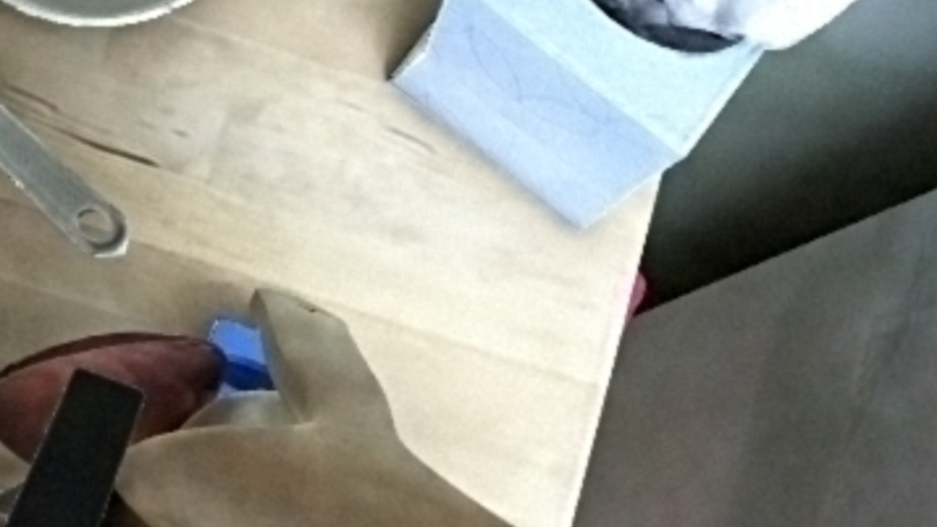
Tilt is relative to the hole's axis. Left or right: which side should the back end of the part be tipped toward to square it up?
Right

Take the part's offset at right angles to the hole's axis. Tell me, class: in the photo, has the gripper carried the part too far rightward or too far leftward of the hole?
It has carried it too far leftward.

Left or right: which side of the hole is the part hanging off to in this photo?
left

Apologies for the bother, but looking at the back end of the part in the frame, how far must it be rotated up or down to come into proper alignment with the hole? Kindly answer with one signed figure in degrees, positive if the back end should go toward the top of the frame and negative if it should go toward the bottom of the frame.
+14°

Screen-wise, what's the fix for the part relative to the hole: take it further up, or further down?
Take it further up on the screen.

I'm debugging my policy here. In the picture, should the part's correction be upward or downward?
Upward

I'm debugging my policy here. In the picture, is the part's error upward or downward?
Downward
